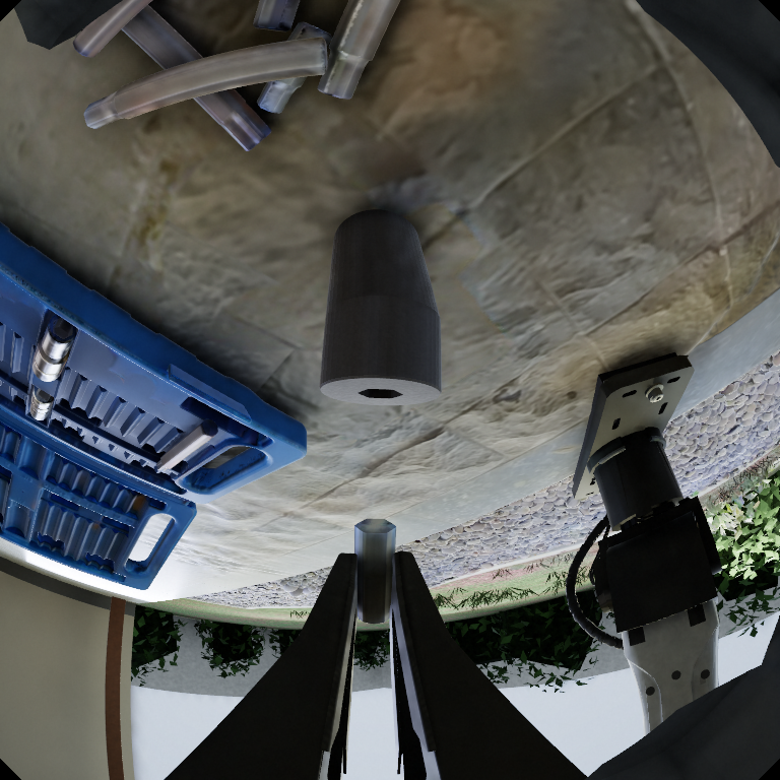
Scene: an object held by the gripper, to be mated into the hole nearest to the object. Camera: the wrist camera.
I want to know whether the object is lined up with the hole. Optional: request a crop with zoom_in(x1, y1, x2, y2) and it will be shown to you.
zoom_in(210, 270, 540, 600)
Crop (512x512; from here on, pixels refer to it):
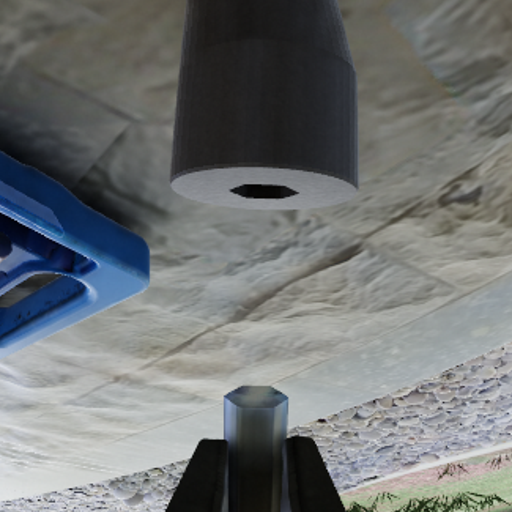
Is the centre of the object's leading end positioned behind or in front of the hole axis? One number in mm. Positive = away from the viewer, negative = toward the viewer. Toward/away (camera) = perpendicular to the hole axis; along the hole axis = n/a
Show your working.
Leading end at (256, 393), hole at (263, 192)
Gap along the axis ≈ 34.8 mm
Pushed straight in, it lands at (262, 194)
Its miss has a component of 2.5 px away from the viewer
Scale that way ≈ 1.26 px/mm
Offset = 2.5 / 1.26 = 2.0 mm
So: 2.0
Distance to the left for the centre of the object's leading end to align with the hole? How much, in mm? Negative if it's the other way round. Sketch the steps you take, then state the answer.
Leading end at (256, 393), hole at (263, 192)
Gap along the axis ≈ 34.8 mm
Pushed straight in, it lands at (262, 194)
Its miss has a component of 0.9 px to the left
Scale that way ≈ 5.71 px/mm
Offset = 0.9 / 5.71 = 0.2 mm
So: -0.2
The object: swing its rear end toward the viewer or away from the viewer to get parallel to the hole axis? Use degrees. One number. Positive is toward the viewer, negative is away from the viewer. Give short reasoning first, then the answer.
If it were straight, the object would be seen about 97° from end-on
It's seen about 111° from end-on
Its rear end leans 111 - 97 = 14° away from the viewer, so its leading end points toward the viewer
So: 14
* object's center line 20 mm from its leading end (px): (254, 492)
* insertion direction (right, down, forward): [0.03, -0.97, 0.23]
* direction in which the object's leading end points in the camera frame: [0.03, -1.00, 0.00]
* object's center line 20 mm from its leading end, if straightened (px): (253, 503)
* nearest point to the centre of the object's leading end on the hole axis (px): (257, 395)
